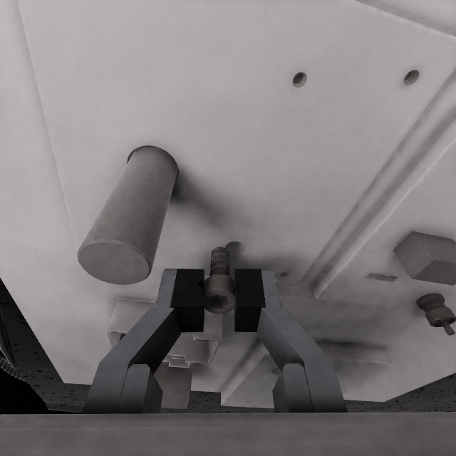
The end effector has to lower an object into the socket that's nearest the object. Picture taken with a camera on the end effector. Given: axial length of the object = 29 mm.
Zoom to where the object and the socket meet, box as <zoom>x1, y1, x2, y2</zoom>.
<zoom>160, 220, 280, 340</zoom>
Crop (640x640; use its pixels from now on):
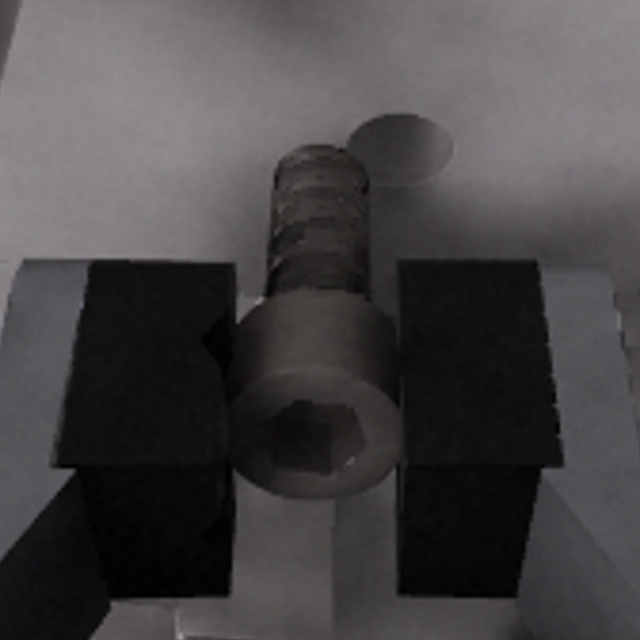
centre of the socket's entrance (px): (400, 151)
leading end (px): (321, 180)
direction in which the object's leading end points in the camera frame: [-0.01, -0.52, 0.86]
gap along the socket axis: 1.6 mm
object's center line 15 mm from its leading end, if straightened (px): (319, 328)
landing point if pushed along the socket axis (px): (321, 166)
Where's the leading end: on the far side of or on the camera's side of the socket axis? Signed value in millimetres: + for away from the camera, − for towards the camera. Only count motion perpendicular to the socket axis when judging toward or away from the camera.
1.7
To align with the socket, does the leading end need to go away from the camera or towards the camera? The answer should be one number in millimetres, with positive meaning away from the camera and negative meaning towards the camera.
-1.7
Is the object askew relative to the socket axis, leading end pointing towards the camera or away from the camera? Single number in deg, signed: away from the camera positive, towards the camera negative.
12
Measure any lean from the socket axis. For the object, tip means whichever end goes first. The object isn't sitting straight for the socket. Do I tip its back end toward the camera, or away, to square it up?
Away
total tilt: 12°
